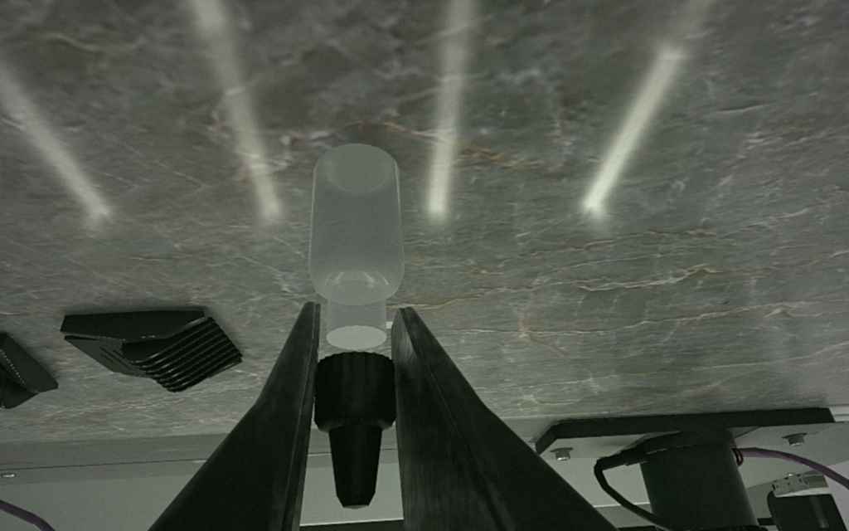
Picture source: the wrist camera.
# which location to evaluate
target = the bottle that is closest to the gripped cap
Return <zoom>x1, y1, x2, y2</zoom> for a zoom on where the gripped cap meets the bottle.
<zoom>220, 281, 470, 531</zoom>
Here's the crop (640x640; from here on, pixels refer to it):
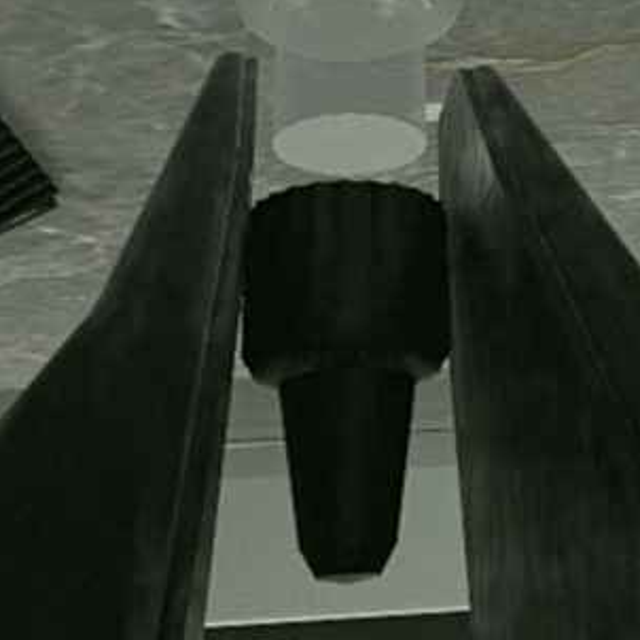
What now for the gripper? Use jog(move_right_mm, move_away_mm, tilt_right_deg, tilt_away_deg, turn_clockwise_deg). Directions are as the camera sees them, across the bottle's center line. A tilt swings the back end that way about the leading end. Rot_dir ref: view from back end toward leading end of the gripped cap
jog(0.2, -3.2, 0, -1, 0)
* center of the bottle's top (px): (350, 145)
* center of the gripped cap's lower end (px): (346, 214)
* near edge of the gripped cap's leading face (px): (347, 178)
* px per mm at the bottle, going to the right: 13.2
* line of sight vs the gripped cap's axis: 70.7°
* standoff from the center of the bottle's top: 4.3 mm
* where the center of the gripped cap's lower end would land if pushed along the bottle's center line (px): (347, 162)
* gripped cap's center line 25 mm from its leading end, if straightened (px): (344, 569)
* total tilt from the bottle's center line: 1.4°
